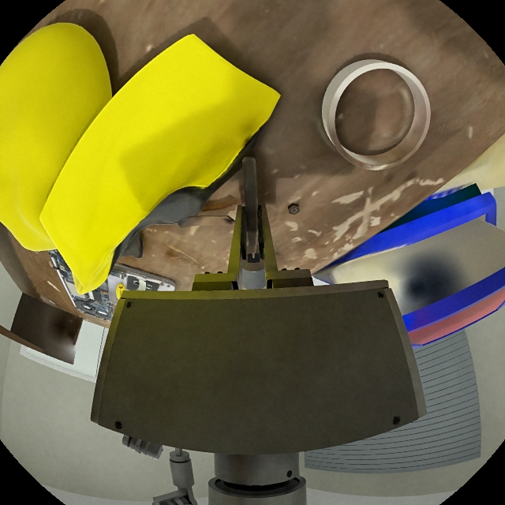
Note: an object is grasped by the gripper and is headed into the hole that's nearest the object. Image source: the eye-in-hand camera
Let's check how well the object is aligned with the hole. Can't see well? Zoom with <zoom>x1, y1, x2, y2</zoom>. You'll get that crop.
<zoom>210, 200, 310, 300</zoom>
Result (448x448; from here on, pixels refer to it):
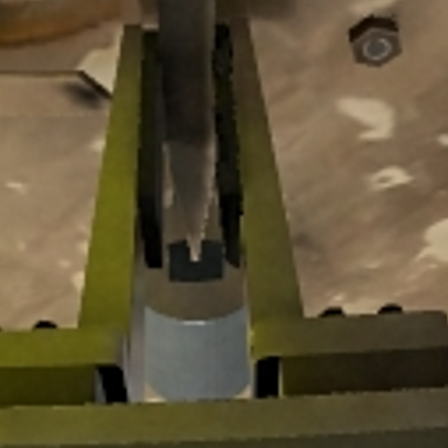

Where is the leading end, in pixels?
(198, 248)

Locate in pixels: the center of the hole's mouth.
(196, 259)

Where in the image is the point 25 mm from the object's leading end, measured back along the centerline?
(194, 169)

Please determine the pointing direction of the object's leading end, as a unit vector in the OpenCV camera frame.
[0.04, 0.71, 0.70]

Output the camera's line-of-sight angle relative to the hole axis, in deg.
35

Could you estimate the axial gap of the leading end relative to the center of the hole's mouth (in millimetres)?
5

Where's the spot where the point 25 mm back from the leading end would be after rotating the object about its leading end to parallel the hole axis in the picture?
(196, 181)

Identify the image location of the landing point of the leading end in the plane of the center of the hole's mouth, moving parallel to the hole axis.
(198, 260)

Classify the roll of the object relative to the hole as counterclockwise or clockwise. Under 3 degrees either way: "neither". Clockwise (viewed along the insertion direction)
clockwise

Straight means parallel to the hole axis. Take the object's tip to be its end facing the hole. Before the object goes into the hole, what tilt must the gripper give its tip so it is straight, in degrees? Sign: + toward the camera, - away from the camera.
-9°

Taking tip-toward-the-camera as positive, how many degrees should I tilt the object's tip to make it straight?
-9 degrees

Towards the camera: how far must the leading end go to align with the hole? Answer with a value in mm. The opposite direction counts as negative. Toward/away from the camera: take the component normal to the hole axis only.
0
